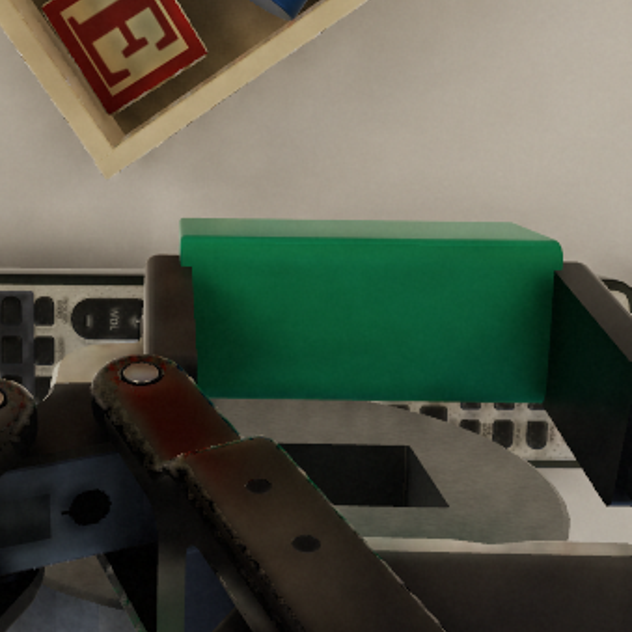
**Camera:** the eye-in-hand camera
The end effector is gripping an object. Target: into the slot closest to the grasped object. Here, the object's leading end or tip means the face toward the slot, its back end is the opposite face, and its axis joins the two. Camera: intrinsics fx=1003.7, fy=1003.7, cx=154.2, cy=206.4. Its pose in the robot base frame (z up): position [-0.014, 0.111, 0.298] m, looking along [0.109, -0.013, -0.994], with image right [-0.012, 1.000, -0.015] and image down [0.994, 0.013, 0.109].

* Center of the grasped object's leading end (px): (351, 381)
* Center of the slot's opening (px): (250, 470)
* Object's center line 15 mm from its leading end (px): (354, 296)
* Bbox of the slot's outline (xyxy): [64, 439, 450, 508]
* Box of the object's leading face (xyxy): [177, 358, 554, 407]
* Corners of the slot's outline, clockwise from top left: (81, 439), (409, 445), (450, 508), (64, 500)
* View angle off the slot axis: 69°
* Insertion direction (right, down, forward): [-0.01, 0.99, 0.11]
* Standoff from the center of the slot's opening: 18.4 mm
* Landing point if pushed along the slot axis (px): (348, 484)
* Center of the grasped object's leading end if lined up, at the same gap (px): (252, 371)
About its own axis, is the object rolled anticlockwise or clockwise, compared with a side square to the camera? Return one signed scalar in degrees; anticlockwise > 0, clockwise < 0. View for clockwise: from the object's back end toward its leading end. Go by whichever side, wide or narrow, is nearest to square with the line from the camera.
11
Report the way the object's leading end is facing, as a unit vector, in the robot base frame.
[1.00, 0.00, -0.01]
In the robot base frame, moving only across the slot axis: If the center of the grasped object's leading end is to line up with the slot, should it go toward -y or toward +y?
-y
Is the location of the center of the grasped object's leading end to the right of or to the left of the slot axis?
Right
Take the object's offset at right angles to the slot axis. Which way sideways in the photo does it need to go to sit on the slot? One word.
left
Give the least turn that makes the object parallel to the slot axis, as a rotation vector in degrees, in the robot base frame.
[0, -1, 0]
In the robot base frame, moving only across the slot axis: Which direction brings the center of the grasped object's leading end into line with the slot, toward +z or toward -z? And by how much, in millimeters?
5.6 mm -z
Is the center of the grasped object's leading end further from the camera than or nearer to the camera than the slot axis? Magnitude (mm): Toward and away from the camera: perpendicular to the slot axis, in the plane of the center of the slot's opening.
3.3 mm nearer
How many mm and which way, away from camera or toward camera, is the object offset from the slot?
3.3 mm toward the camera.
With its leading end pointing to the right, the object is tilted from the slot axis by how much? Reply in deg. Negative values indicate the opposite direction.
0
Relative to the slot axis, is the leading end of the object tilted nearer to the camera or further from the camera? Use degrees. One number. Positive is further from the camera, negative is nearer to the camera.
1
